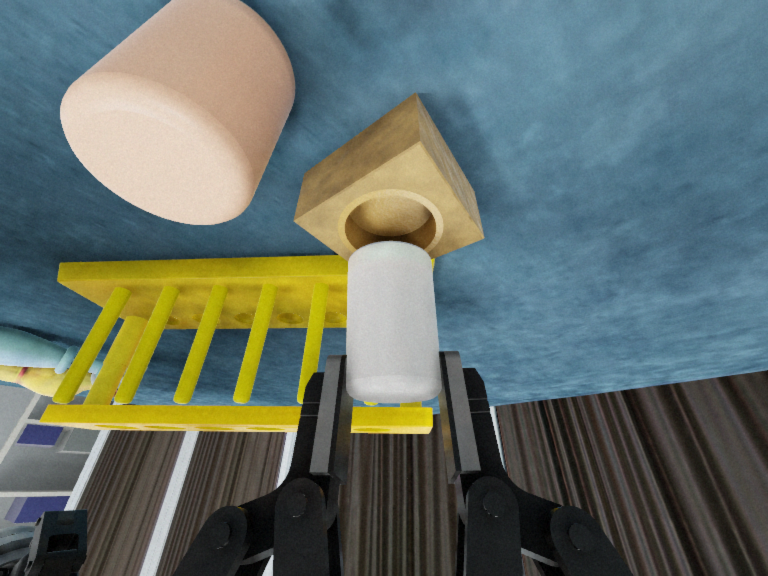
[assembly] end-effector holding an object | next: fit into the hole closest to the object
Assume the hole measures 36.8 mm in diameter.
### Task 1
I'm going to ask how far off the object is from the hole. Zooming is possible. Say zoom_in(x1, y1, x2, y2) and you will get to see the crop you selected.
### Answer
zoom_in(220, 150, 530, 460)
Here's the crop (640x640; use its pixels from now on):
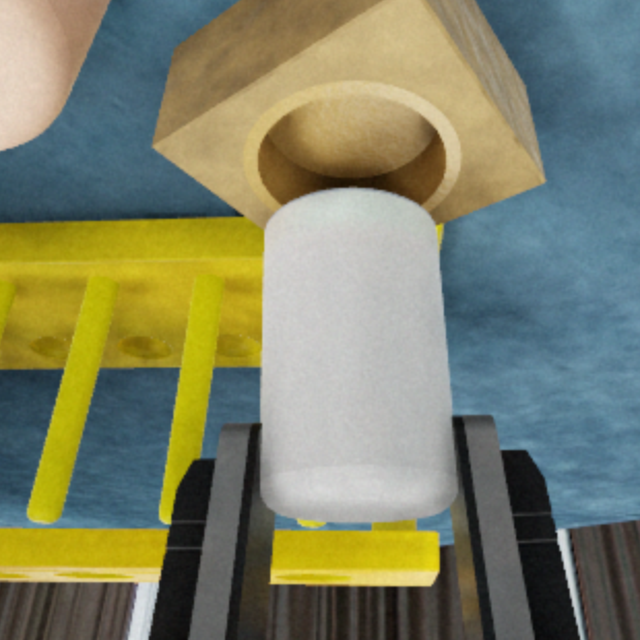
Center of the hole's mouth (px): (351, 168)

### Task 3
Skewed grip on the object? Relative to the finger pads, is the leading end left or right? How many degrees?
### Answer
0°

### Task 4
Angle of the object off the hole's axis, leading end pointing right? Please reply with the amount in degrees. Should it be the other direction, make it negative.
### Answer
-1
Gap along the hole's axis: 5 mm

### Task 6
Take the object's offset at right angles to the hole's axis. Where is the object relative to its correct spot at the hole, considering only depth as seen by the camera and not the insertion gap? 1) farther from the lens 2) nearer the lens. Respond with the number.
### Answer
1
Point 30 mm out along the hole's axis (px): (352, 300)
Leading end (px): (350, 237)
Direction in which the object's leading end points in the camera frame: [-0.01, -0.89, 0.46]

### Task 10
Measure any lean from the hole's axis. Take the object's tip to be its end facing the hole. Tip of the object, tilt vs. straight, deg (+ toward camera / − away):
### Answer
5°
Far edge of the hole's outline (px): (351, 226)
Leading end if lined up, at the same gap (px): (352, 190)
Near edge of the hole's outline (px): (352, 93)
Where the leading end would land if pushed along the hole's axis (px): (350, 217)
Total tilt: 5°
